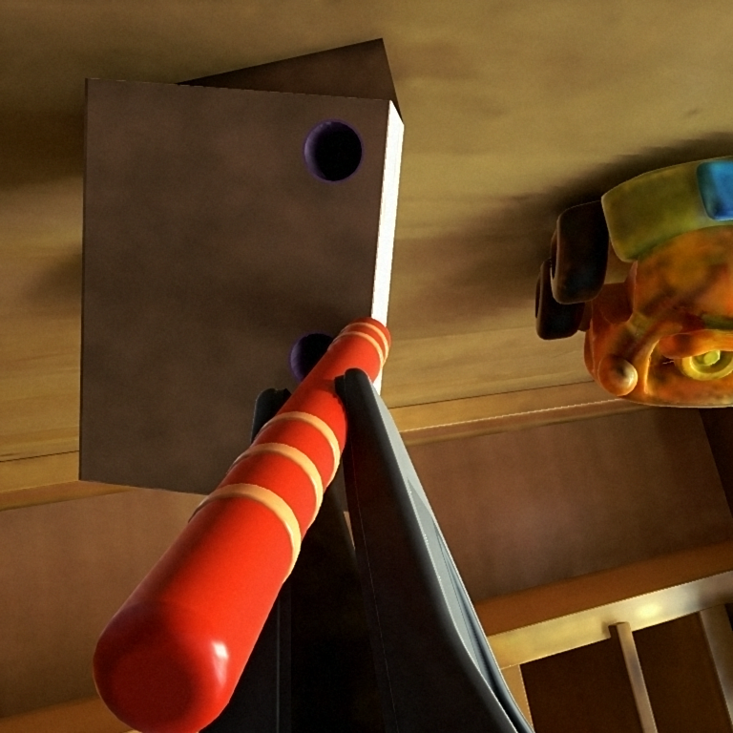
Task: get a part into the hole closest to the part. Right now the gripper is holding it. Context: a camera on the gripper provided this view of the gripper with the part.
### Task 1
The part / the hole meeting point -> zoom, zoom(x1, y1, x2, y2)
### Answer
zoom(250, 230, 520, 500)
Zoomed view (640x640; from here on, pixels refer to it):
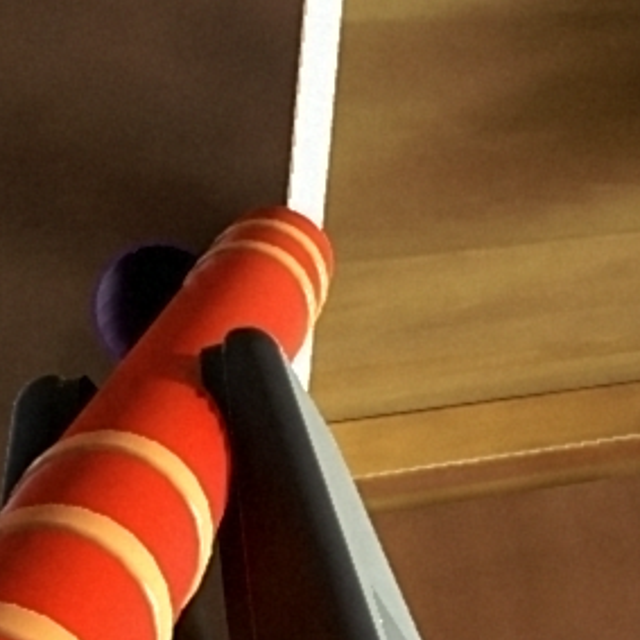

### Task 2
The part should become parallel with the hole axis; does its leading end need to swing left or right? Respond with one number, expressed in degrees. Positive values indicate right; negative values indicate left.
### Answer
-1.3

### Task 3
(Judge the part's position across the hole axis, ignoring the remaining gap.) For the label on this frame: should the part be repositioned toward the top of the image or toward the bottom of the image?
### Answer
Bottom

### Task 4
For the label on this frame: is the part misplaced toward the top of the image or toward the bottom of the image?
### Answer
Top

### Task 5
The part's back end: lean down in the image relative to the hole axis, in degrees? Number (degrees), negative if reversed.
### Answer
2.7

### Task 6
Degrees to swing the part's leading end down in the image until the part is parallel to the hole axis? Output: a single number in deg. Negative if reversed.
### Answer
2.7

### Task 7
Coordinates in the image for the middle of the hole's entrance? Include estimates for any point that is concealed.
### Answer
(160, 309)

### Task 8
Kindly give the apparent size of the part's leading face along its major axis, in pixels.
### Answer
114 px

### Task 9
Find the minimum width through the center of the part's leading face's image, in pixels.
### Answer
110 px

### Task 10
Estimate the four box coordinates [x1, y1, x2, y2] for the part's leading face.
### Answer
[222, 201, 335, 313]

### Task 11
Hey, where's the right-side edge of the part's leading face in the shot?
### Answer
(335, 259)

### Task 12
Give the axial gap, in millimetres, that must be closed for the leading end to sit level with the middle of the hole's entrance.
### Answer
Can't tell exactly when looking along the axis: roughly 0 to 6 mm. A side view would help.

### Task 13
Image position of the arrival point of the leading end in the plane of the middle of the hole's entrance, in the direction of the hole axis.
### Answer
(281, 253)

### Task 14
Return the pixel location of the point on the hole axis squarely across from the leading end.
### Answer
(155, 315)
